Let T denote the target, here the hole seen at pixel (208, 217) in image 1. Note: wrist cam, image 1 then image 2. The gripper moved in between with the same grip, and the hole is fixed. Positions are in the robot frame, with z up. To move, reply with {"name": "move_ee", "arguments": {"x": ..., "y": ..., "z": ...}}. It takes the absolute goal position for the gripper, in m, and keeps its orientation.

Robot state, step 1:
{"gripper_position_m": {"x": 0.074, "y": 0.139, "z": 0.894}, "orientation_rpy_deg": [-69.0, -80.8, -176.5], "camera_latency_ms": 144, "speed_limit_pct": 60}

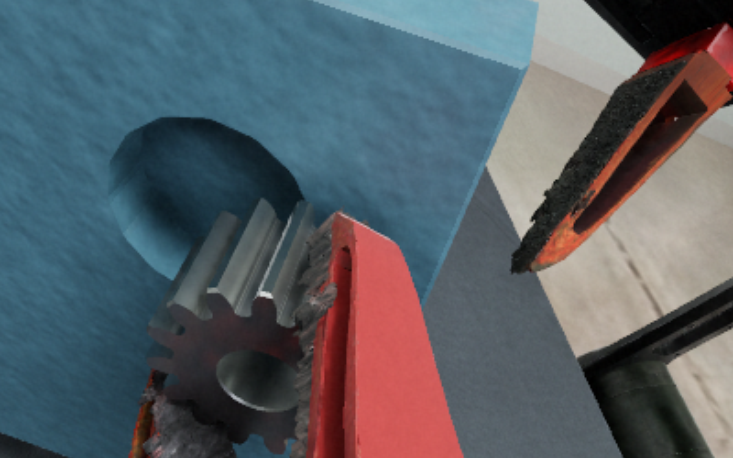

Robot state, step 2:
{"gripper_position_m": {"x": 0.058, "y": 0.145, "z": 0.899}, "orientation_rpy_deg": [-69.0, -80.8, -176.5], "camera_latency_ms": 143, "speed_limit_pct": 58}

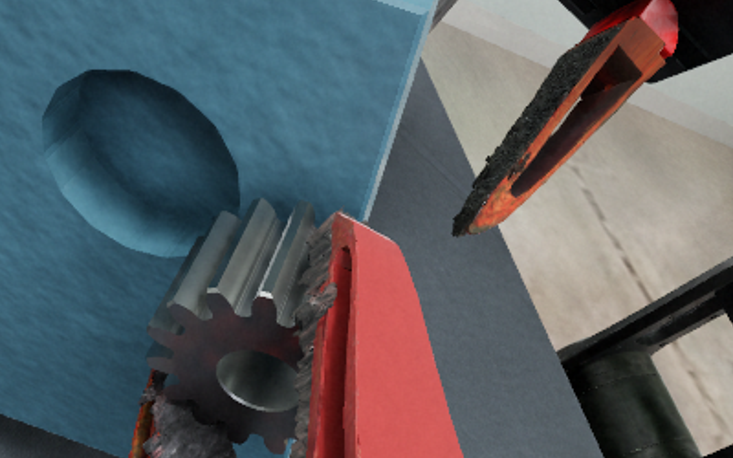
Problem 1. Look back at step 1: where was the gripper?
{"x": 0.074, "y": 0.139, "z": 0.894}
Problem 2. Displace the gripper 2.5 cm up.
{"name": "move_ee", "arguments": {"x": 0.058, "y": 0.145, "z": 0.924}}
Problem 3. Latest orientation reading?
[-69.0, -80.8, -176.5]
